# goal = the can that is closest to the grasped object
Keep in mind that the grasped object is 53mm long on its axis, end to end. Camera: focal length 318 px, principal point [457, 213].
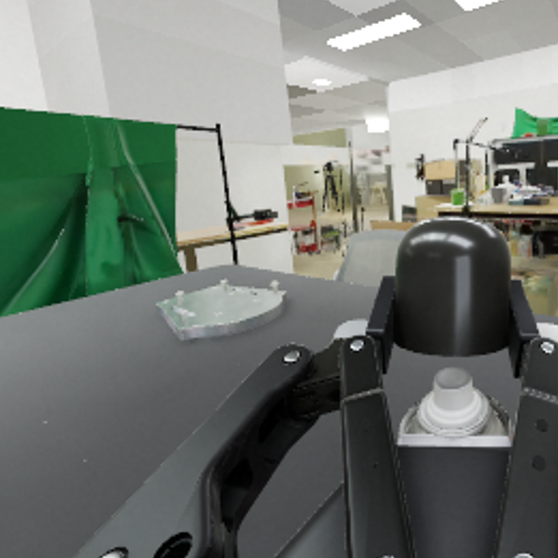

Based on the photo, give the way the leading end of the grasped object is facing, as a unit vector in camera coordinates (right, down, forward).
[-0.03, 0.99, -0.11]

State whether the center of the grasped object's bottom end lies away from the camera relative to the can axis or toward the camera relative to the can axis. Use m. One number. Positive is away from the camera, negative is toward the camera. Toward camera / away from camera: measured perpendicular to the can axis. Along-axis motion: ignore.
0.0046

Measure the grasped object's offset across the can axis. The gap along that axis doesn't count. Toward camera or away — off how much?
4.6 mm away from the camera.

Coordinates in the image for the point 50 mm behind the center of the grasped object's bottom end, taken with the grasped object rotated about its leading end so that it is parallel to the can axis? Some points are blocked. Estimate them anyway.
[445, 226]

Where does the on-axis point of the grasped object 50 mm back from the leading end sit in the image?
[454, 225]

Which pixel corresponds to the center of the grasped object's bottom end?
[451, 337]

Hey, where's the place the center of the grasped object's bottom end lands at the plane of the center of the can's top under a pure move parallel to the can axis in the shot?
[453, 370]

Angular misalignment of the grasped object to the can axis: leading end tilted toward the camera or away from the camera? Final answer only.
toward

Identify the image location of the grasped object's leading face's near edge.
[454, 357]

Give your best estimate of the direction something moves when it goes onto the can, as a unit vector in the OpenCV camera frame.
[0.05, 0.99, 0.12]

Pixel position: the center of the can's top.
[452, 377]
